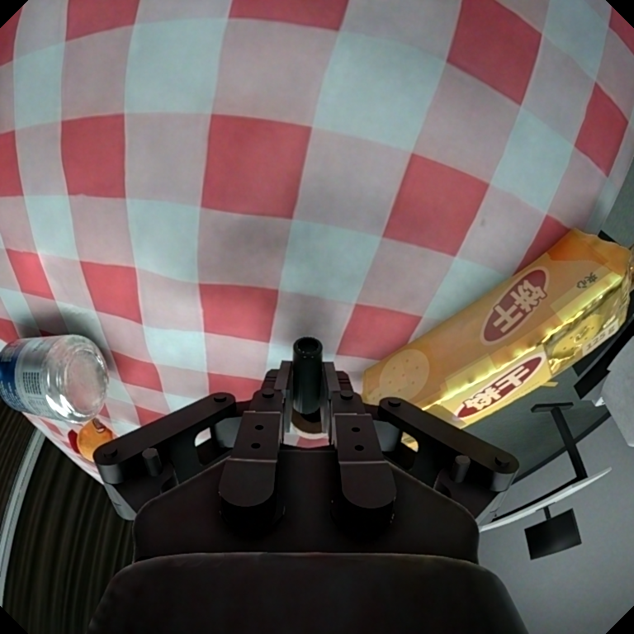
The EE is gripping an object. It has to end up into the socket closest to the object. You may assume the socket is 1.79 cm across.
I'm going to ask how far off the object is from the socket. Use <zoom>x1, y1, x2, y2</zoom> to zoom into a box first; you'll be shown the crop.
<zoom>240, 340, 360, 460</zoom>
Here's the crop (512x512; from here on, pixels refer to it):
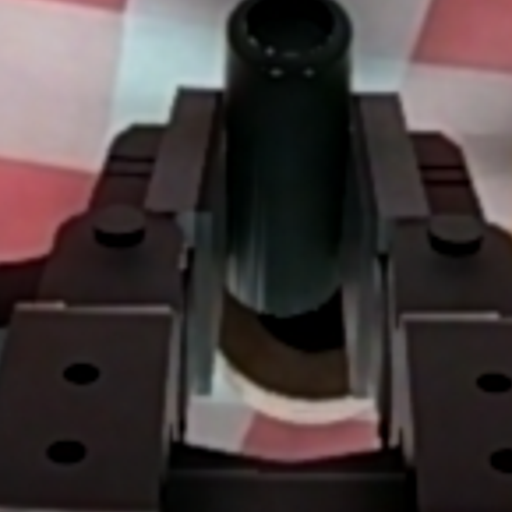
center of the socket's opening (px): (315,291)
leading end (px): (283,266)
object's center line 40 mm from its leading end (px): (288,47)
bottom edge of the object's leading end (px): (282,316)
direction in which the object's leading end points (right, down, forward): [-0.04, 0.80, 0.60]
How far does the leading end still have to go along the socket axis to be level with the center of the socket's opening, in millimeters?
Can't tell exactly when looking along the axis: about 8 to 27 mm. A side view would help.
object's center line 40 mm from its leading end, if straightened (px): (287,159)
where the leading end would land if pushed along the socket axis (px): (281,295)
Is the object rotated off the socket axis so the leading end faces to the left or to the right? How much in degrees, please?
0.0°
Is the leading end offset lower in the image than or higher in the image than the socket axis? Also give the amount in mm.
lower, 0.7 mm
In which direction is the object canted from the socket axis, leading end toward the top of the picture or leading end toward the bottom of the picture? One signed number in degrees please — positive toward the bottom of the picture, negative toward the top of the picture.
20.6
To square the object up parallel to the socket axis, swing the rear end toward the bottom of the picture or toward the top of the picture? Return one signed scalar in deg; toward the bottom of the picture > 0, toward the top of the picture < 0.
20.6
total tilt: 20.6°
